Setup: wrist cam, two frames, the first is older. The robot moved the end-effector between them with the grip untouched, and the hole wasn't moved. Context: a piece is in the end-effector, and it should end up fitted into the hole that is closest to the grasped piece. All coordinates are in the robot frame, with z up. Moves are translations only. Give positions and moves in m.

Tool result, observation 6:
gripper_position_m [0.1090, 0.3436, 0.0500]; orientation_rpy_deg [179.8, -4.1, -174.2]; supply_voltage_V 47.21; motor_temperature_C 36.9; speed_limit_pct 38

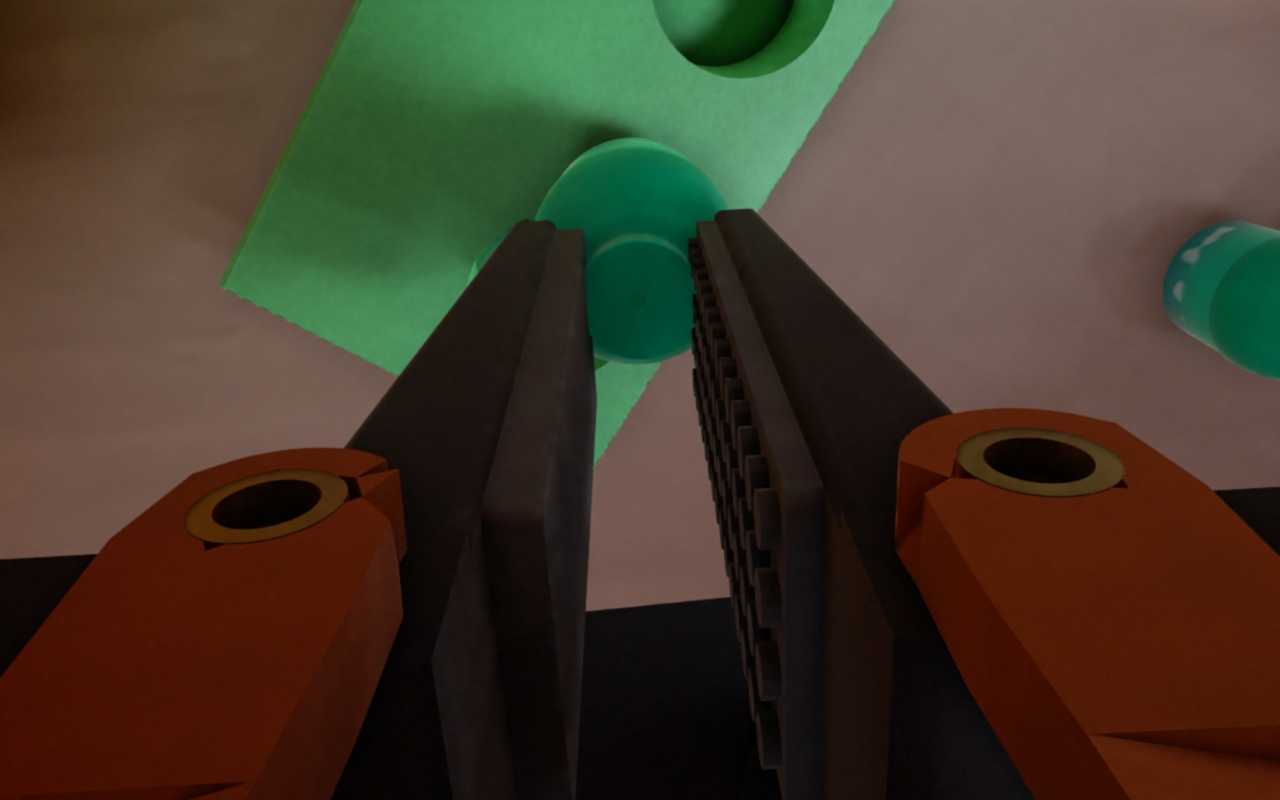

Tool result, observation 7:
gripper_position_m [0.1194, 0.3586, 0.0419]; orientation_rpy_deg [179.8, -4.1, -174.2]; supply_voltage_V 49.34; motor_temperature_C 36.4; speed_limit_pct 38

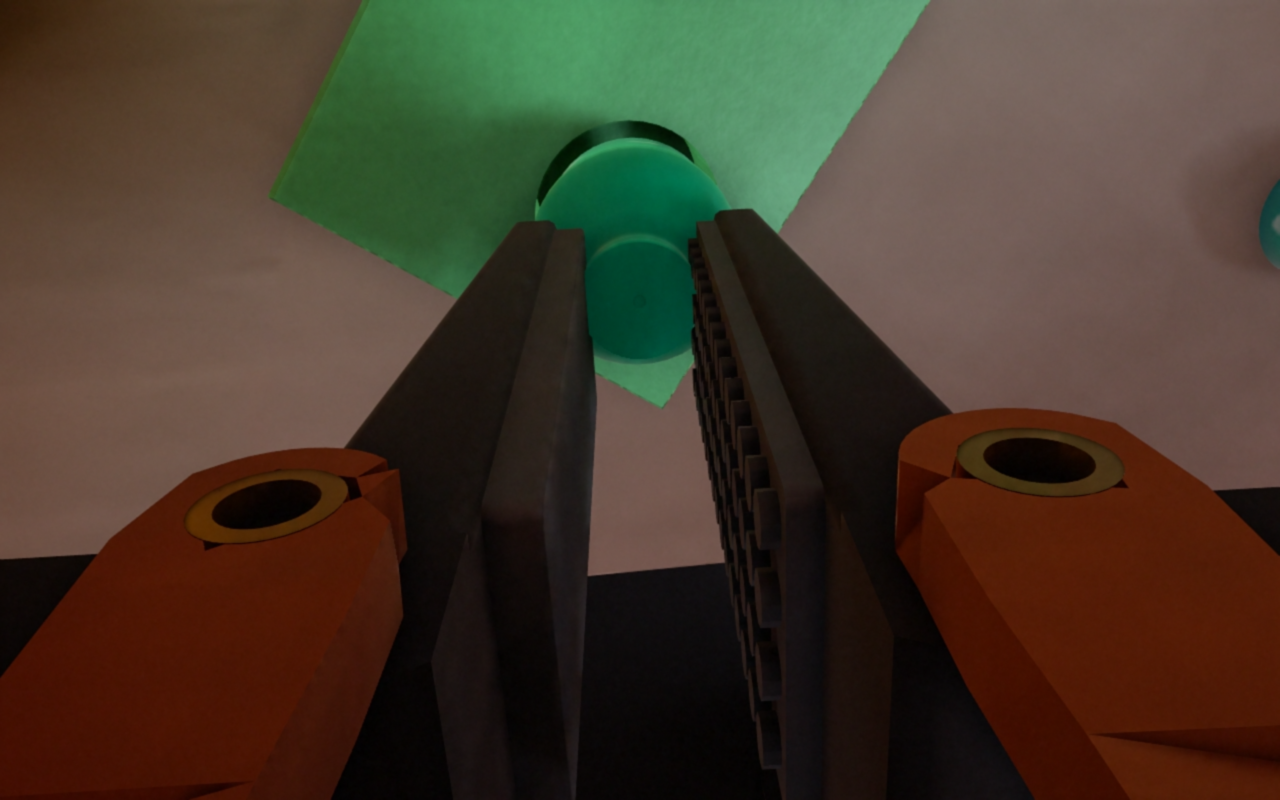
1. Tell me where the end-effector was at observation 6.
[0.1090, 0.3436, 0.0500]
